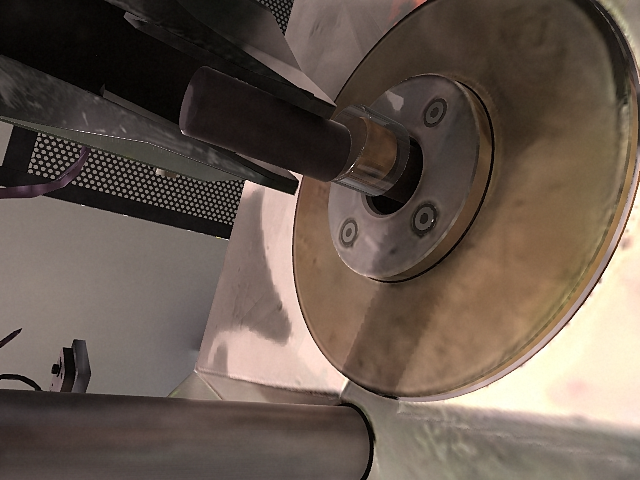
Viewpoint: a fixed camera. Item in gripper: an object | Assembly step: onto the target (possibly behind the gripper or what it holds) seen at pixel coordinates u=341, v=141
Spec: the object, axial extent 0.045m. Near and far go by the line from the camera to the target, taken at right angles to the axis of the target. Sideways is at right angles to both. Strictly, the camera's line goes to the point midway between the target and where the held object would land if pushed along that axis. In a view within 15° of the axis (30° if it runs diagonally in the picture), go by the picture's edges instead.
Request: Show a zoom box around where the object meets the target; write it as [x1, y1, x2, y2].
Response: [70, 20, 380, 330]
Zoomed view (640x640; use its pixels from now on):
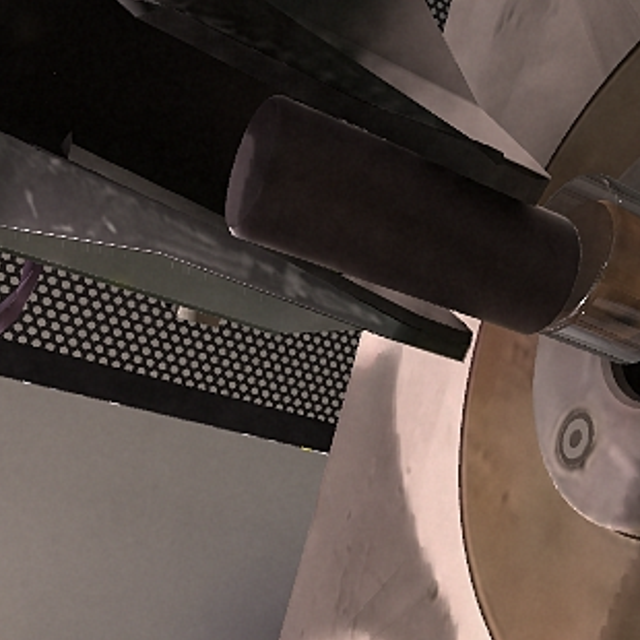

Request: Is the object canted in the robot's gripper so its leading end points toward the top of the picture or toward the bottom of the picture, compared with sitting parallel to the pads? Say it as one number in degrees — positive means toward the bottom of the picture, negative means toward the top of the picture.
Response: -0.1

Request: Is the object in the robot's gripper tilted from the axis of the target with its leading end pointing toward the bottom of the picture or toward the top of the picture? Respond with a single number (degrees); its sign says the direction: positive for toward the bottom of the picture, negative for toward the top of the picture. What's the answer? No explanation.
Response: -1.3

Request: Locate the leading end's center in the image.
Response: (545, 277)

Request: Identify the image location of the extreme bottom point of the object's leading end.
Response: (522, 334)

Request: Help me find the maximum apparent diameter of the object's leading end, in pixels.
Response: 125 px

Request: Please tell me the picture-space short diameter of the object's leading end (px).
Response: 63 px

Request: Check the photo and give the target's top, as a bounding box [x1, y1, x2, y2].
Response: [511, 171, 615, 330]

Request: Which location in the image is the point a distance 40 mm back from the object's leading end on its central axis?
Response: (287, 178)

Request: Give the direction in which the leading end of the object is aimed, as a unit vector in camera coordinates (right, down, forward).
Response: [0.82, 0.21, 0.53]

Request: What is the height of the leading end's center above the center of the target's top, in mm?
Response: 0.6 mm

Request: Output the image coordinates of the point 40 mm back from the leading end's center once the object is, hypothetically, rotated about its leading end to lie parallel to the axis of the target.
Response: (290, 171)

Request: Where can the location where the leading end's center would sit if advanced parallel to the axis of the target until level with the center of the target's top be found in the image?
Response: (548, 278)
